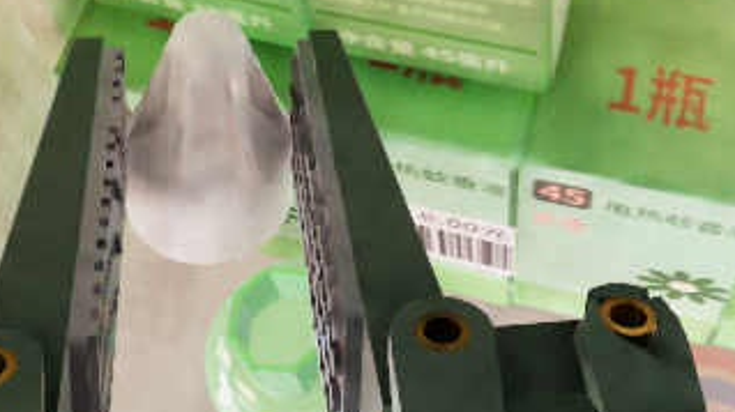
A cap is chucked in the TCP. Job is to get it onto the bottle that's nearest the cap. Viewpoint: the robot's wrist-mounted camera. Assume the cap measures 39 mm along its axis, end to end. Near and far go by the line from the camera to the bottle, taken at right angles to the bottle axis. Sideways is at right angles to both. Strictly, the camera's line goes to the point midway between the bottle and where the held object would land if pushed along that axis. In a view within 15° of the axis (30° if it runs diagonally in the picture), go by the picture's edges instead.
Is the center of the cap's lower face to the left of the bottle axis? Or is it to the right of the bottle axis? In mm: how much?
Left, 1 mm
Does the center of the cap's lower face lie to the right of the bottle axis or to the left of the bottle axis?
Left
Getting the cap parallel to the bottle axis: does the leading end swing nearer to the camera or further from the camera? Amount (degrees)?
Further, 9°
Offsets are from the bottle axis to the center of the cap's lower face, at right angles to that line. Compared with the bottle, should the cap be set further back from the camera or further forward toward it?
Further forward
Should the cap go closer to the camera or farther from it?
Closer
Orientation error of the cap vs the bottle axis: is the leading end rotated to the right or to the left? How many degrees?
Left, 15°
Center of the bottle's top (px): (281, 318)
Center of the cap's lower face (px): (209, 194)
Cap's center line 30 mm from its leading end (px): (207, 72)
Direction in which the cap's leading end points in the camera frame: [-0.10, 0.76, 0.64]
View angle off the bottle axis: 18°
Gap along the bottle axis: 50 mm
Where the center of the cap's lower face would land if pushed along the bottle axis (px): (257, 286)
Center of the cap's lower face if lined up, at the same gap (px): (237, 231)
